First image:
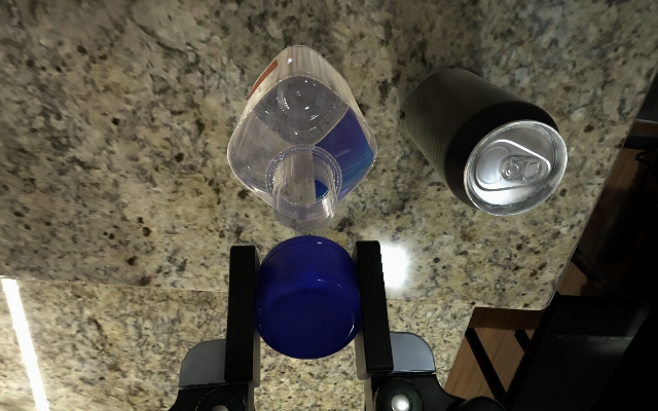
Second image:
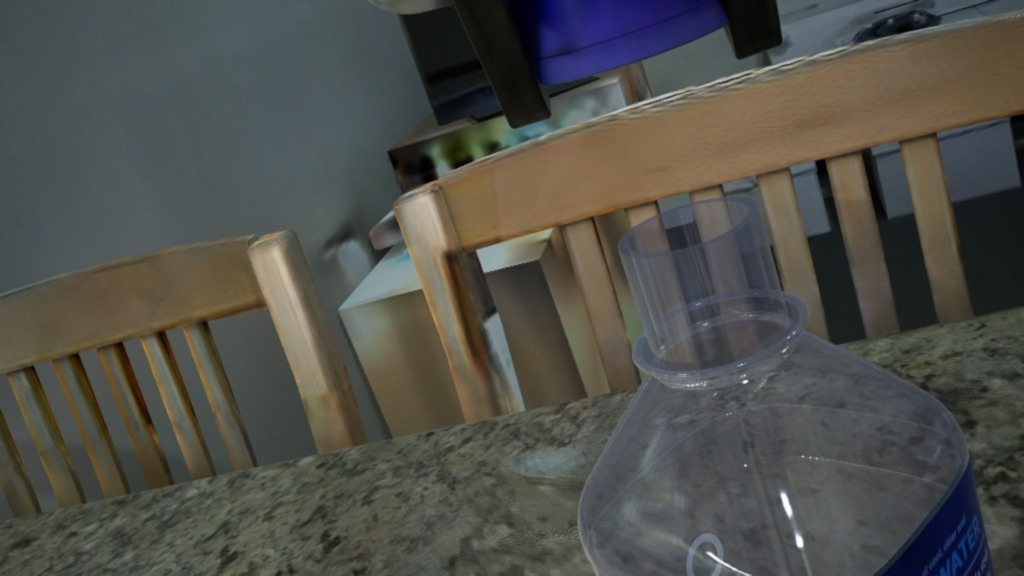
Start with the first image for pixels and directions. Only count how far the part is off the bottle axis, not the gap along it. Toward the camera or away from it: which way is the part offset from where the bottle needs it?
Away
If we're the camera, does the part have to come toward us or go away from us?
toward us
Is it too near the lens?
No
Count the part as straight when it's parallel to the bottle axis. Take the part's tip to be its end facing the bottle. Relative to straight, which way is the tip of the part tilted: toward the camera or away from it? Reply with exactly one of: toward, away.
away
